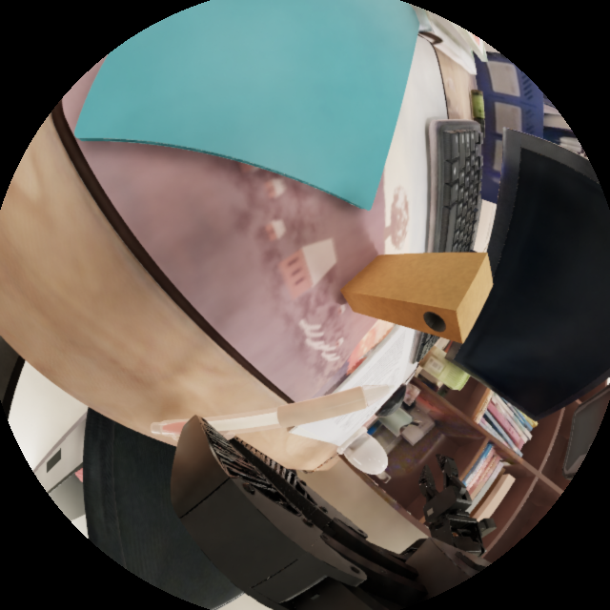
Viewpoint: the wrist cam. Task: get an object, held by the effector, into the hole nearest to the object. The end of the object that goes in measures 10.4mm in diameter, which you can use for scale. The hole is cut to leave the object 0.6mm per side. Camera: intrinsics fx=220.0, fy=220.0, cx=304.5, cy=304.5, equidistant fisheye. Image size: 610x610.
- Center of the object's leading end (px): (394, 386)
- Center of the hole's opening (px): (434, 322)
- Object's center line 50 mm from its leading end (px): (283, 416)
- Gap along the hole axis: 35.2 mm
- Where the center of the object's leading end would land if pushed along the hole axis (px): (438, 330)
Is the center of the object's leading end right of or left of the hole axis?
Right
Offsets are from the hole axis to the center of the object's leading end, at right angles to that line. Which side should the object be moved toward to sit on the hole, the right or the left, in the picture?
left
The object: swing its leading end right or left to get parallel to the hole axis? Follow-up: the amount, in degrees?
Left, 30°
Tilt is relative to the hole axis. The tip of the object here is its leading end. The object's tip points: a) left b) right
b
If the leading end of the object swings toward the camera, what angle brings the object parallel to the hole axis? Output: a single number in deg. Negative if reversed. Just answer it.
-3
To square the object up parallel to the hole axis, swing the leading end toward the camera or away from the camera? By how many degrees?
Away, 3°
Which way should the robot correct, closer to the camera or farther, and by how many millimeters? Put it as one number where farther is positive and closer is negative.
-3.8 mm
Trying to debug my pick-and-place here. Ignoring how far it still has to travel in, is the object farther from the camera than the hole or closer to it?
Farther
